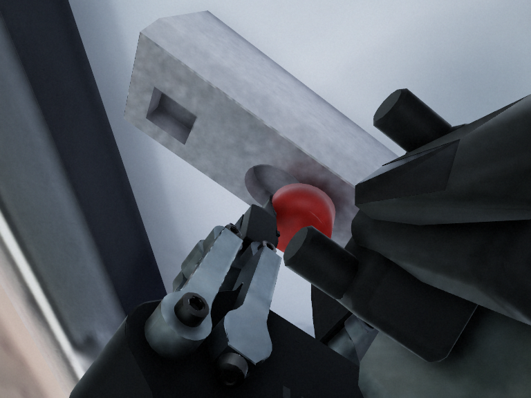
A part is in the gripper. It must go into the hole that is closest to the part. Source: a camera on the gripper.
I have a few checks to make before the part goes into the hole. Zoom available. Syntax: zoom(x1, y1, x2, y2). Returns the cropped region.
zoom(210, 90, 400, 280)
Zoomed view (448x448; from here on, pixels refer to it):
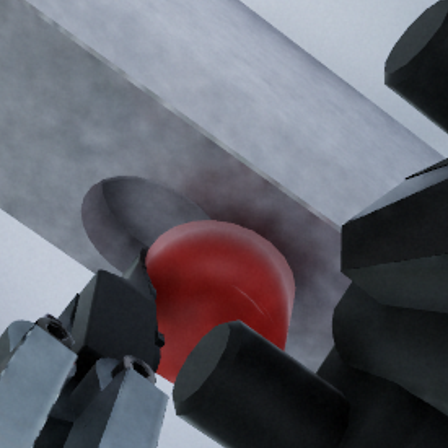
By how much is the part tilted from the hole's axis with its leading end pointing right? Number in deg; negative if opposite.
-6
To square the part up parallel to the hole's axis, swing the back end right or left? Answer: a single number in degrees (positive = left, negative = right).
6
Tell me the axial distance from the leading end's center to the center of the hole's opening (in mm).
6
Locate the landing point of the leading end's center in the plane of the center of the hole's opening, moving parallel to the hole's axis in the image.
(227, 263)
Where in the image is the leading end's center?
(217, 283)
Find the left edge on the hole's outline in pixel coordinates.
(82, 200)
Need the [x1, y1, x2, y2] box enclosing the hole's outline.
[80, 175, 225, 292]
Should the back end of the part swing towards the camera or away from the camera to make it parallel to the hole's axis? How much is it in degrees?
12° away
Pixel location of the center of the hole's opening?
(151, 237)
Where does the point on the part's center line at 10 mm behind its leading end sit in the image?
(208, 315)
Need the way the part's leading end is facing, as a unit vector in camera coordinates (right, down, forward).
[0.26, -0.60, 0.76]
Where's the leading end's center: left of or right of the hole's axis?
Right
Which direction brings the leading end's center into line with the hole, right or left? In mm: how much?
17 mm left
